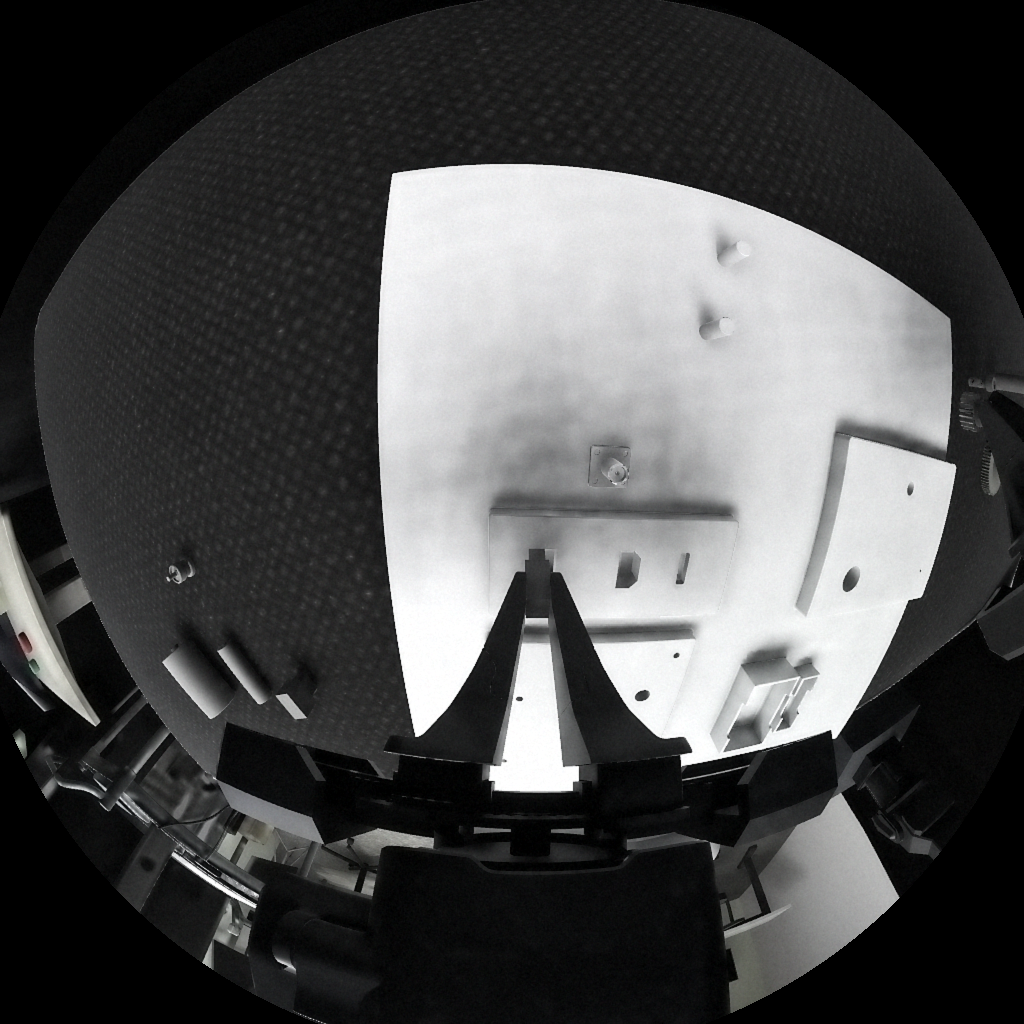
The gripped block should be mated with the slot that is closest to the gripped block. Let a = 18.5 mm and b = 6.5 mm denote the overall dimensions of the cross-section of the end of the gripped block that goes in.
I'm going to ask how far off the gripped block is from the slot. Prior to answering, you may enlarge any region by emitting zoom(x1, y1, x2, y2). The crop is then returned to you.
zoom(490, 520, 600, 630)
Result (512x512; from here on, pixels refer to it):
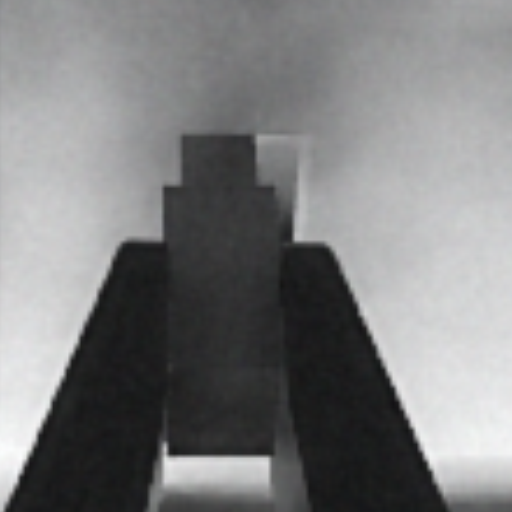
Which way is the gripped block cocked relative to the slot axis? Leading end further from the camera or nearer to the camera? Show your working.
If it were straight, the gripped block would be seen about 25° from end-on
It's seen about 37° from end-on
Its back end leans 37 - 25 = 12° further from the camera, so its leading end points nearer to the camera
Answer: nearer
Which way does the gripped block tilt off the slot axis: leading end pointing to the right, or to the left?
right
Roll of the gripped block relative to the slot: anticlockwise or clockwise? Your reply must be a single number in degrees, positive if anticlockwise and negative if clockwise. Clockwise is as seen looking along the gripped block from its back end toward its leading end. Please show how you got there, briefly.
Across its leading end, its midline runs from (180, 218) to (252, 217)
Matched to the slot, that would run from (180, 217) to (252, 219)
So it's rolled about 3° anticlockwise
Answer: 3
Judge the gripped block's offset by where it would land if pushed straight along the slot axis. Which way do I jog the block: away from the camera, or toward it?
away
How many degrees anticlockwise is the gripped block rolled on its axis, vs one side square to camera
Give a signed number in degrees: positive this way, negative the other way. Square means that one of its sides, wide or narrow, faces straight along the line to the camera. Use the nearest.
-2
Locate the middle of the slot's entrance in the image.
(266, 231)
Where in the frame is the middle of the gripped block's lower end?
(216, 218)
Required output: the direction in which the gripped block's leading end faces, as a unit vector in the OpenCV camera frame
[0.03, -0.48, 0.88]
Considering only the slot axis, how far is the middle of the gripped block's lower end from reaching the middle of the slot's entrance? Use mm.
5.6 mm
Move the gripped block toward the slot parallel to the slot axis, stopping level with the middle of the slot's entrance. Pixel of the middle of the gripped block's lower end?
(214, 192)
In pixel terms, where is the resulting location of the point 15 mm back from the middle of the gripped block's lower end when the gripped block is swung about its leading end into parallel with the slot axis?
(222, 295)
